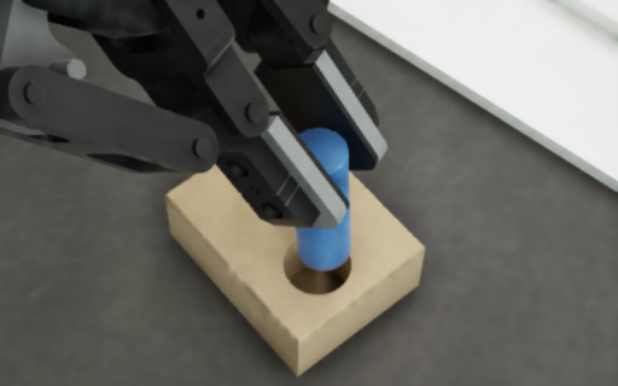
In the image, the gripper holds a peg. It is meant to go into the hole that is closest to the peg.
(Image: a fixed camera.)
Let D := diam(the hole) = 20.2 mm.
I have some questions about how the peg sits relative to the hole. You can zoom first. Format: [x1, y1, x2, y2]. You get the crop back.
[240, 110, 440, 310]
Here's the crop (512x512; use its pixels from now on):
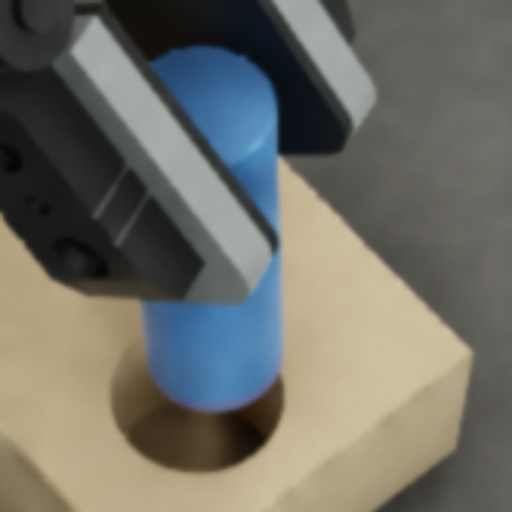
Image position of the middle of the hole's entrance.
[197, 394]
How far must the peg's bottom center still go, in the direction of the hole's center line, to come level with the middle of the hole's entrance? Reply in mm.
2.7 mm
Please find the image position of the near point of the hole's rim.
[193, 473]
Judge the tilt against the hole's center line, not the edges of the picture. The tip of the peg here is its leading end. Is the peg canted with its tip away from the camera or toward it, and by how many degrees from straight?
Tip toward the camera, 2.2°
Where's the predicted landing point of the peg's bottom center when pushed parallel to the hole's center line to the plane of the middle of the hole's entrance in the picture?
[214, 365]
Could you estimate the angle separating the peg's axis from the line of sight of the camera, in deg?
31.2°
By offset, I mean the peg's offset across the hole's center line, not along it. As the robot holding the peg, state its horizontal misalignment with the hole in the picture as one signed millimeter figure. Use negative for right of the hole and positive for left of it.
-1.8 mm
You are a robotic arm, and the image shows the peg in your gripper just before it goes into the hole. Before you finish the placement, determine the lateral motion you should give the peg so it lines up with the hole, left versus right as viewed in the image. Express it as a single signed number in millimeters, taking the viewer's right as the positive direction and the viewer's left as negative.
-1.8 mm
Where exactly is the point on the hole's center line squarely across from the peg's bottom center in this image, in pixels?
[197, 383]
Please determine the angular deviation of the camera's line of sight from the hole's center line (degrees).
28.2°
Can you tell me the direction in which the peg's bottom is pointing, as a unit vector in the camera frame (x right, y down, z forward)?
[0.04, 0.55, 0.83]
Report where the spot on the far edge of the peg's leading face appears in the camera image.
[217, 295]
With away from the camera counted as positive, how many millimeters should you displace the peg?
-3.9 mm
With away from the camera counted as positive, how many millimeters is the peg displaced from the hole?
3.9 mm
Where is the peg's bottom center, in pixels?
[214, 354]
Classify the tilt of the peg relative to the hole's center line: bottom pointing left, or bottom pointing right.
Right
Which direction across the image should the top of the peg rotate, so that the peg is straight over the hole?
Right
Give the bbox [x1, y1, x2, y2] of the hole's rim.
[109, 318, 284, 473]
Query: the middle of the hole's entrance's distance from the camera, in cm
40.8 cm
